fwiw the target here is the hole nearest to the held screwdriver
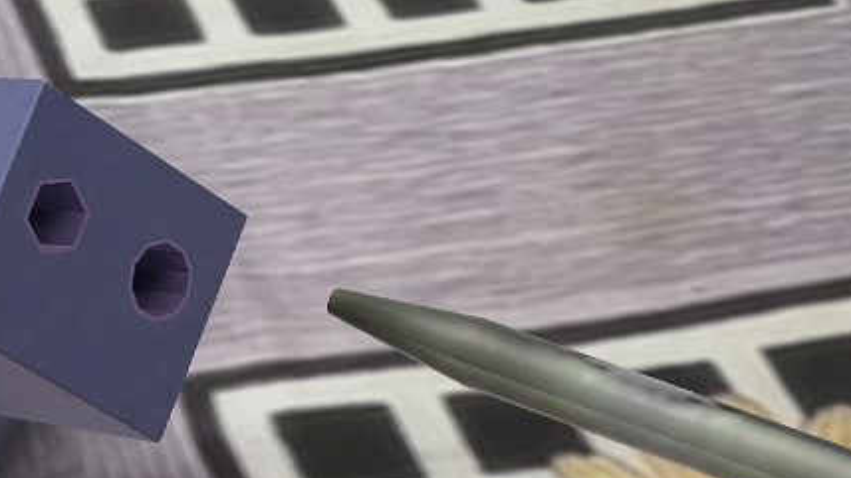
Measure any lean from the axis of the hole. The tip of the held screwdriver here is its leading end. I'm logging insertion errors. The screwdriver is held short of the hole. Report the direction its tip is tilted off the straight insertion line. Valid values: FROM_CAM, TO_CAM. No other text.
TO_CAM

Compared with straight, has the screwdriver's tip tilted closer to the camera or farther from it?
Closer to the camera.

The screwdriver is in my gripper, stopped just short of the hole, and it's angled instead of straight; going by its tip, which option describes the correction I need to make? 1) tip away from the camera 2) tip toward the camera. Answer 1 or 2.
1

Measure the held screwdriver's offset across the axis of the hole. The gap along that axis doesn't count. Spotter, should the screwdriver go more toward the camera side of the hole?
No

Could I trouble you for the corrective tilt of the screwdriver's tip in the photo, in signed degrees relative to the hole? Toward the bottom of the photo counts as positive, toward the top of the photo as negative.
+13°

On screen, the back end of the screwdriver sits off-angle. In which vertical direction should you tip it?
Up
